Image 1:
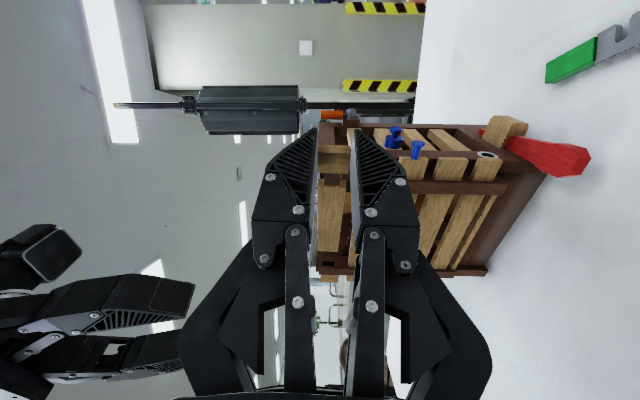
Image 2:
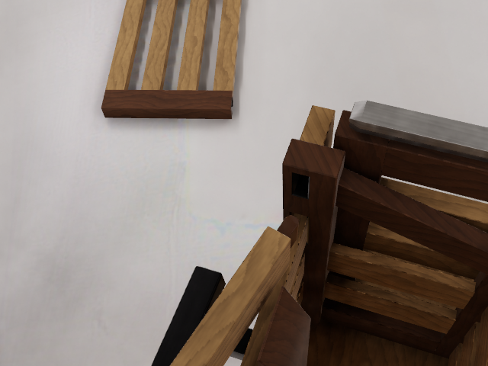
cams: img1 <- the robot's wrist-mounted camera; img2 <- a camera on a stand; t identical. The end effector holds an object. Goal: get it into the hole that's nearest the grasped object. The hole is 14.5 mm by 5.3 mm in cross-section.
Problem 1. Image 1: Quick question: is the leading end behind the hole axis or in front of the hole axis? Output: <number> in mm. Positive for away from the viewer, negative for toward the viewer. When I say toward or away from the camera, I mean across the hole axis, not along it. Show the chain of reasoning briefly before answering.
Image 1: leading end at (327, 252), hole at (328, 263)
Image 2: leading end at (294, 223), hole at (300, 186)
Let g be the gap along the axis, d the offset away from image 1's camera, and s the offset to the right in image 1
s ≈ -2.0 mm
In image 1 it looks 12.3 mm out along the axis: 0.62 g + 0.78 d = 12.3
In image 2 it looks 13.0 mm out along the axis: 0.86 g - 0.06 d + 0.51 s = 13.0
Solving: g = 16.5 mm, d = 2.7 mm
Answer: 2.7
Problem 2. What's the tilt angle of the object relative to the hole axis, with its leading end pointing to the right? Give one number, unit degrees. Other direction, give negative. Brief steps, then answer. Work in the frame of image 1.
Leading end at (327, 252)
50 mm back along its center line: (329, 228)
If it were straight, that would be at (329, 218)
The difference has a component of 0.5 px to the right
At about 1.01 px/mm, that's 0.5 / 1.01 = 0.5 mm
Its back end leans asin(0.5 / 50) = 1° that way, so its leading end points to the left
Answer: -1
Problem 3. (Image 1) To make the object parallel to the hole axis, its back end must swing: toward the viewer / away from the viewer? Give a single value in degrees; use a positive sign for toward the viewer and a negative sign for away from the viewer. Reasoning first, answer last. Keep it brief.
Leading end at (327, 252)
50 mm back along its center line: (329, 228)
If it were straight, that would be at (329, 218)
The difference has a component of 8.0 px toward the viewer
At about 0.67 px/mm, that's 8.0 / 0.67 = 11.9 mm
Its back end leans asin(11.9 / 50) = 14° that way, so its leading end points away from the viewer
Answer: -14
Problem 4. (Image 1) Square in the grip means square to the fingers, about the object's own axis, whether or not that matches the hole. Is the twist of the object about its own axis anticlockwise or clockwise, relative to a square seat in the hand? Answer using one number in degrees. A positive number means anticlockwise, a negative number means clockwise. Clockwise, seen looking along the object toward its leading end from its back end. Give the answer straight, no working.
-1
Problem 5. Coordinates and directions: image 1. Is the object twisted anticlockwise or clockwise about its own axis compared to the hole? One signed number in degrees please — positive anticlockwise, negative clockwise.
-1
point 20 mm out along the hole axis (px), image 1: (329, 252)
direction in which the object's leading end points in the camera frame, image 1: [0.00, 0.66, 0.76]
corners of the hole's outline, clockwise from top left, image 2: (293, 173), (308, 177), (307, 198), (292, 194)
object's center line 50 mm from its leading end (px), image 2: (213, 343)
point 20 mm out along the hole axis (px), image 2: (284, 232)
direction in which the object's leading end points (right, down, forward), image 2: [0.55, -0.73, 0.42]
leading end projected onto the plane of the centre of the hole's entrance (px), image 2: (307, 185)
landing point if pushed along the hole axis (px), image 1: (327, 261)
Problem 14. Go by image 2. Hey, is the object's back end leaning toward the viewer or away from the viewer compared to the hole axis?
away
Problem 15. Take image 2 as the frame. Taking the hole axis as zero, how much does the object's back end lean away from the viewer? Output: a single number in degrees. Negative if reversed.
2
